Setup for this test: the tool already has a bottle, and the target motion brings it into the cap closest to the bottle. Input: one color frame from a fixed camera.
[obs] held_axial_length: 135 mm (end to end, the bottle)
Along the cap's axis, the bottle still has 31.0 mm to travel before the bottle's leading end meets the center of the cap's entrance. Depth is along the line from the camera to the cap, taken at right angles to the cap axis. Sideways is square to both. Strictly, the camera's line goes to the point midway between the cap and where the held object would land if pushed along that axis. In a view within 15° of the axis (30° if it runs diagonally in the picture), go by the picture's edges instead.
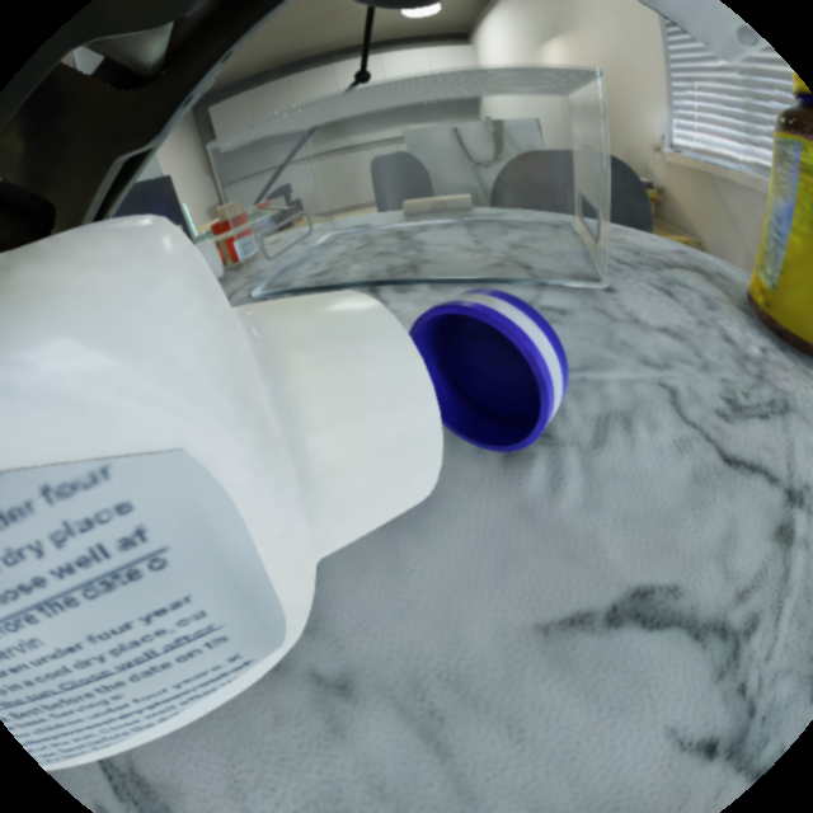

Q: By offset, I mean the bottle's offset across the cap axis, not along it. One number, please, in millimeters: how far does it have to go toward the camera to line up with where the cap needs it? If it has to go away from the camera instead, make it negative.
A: -12 mm
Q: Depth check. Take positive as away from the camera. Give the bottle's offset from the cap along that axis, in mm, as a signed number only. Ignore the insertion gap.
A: -12
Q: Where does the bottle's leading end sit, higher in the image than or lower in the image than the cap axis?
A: Higher
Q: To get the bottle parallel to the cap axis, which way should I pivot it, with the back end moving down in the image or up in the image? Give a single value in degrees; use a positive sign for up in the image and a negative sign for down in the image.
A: -15
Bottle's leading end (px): (364, 401)
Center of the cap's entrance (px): (471, 384)
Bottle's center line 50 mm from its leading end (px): (50, 522)
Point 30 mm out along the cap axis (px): (384, 465)
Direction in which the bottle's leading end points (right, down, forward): [0.77, -0.31, 0.56]
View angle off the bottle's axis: 62°
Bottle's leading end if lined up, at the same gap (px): (380, 468)
